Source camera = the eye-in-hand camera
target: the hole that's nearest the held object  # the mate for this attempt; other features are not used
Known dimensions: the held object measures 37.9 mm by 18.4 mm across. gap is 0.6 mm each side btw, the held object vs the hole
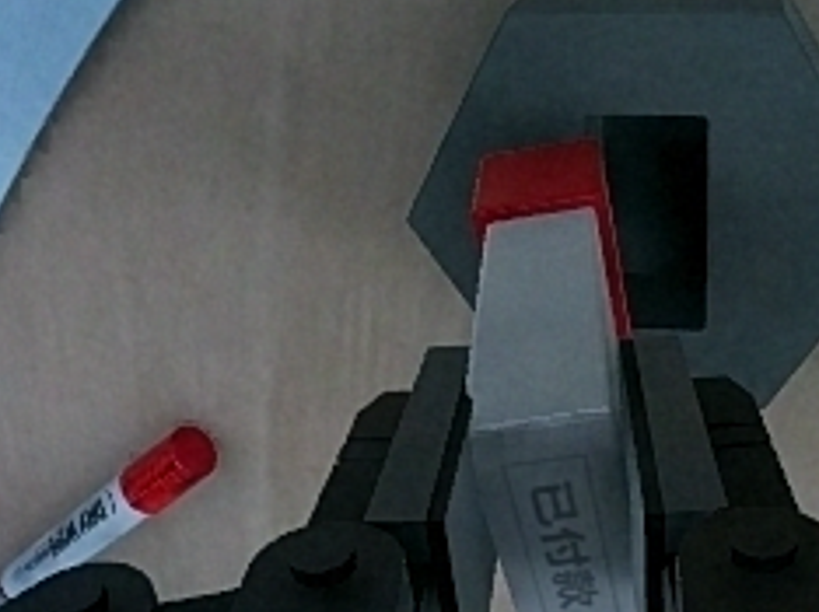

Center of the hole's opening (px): x=647, y=227
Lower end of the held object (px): x=560, y=252
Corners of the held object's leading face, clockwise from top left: x=480, y=154, x=598, y=134, x=631, y=340, x=526, y=356
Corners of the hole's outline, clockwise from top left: x=582, y=113, x=708, y=116, x=705, y=331, x=593, y=326
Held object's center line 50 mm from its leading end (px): x=564, y=451
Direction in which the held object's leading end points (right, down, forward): [-0.02, -0.51, 0.86]
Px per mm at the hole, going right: 6.1
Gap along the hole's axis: 5.8 mm
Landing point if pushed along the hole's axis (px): x=566, y=236
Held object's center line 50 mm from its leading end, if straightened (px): x=483, y=449

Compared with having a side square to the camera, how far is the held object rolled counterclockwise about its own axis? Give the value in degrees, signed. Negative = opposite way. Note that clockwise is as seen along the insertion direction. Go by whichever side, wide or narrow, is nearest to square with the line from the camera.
+9

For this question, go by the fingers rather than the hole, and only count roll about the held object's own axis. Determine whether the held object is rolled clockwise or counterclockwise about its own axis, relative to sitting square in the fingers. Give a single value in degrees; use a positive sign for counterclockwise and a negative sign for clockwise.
+7

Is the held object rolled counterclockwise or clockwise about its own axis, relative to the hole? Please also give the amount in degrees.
Counterclockwise, 7°

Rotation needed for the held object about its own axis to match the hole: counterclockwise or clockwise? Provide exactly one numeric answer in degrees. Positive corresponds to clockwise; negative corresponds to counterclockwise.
+7

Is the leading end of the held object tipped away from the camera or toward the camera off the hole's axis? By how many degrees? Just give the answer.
Away, 3°

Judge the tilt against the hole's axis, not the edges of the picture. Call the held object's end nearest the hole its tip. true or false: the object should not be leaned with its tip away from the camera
true

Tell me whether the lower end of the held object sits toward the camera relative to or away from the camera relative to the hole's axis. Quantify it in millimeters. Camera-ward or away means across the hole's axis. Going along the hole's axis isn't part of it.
Away, 6.1 mm

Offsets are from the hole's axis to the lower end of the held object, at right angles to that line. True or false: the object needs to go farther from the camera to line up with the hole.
False

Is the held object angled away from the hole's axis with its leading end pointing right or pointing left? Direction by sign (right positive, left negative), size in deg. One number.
-10

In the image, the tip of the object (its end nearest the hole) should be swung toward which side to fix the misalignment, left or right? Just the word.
right
